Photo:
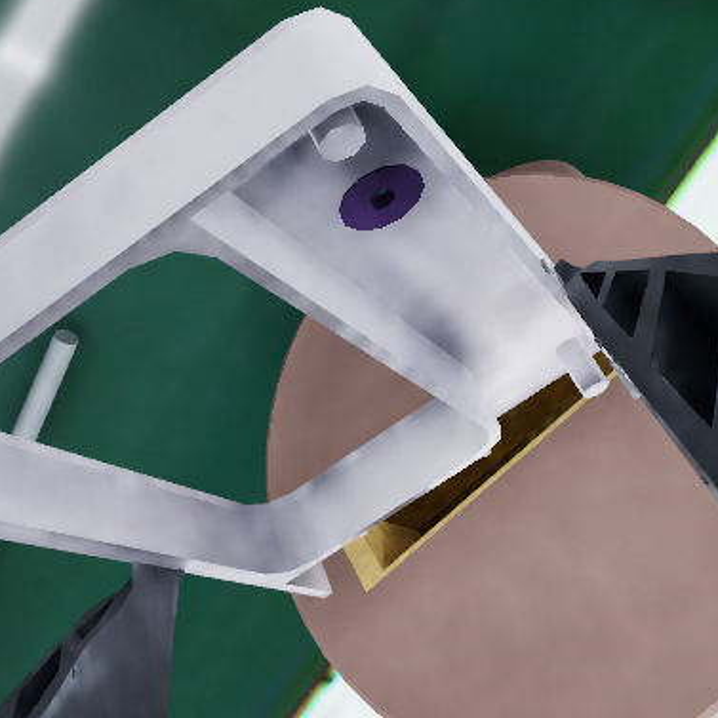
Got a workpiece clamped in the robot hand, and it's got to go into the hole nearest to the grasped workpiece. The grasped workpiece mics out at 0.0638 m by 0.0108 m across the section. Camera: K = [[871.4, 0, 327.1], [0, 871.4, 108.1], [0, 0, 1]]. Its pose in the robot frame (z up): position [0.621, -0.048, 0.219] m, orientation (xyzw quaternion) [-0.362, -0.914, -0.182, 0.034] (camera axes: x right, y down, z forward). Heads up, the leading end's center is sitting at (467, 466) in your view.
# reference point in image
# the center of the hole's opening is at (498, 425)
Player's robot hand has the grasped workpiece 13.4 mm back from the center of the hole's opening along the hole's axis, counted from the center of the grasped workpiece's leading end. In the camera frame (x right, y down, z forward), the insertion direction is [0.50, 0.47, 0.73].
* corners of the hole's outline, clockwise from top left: (350, 511), (611, 282), (658, 331), (382, 571)
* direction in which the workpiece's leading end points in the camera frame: [0.49, 0.49, 0.72]
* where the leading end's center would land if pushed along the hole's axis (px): (496, 479)
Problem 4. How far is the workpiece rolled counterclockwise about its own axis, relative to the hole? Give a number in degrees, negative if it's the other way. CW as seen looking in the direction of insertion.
-7.5
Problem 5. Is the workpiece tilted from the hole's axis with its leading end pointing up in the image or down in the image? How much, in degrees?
down, 1.3 degrees
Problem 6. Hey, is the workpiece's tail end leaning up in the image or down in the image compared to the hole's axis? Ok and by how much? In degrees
up, 1.3 degrees
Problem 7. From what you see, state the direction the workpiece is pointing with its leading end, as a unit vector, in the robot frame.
[0.02, 0.91, -0.42]
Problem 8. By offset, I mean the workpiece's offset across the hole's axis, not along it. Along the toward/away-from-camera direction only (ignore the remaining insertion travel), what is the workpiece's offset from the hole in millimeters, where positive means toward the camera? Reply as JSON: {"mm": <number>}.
{"mm": 4}
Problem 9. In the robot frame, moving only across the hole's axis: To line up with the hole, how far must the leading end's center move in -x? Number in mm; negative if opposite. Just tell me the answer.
+6
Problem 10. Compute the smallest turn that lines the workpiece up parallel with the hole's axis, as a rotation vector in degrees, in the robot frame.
[-1, 1, 1]
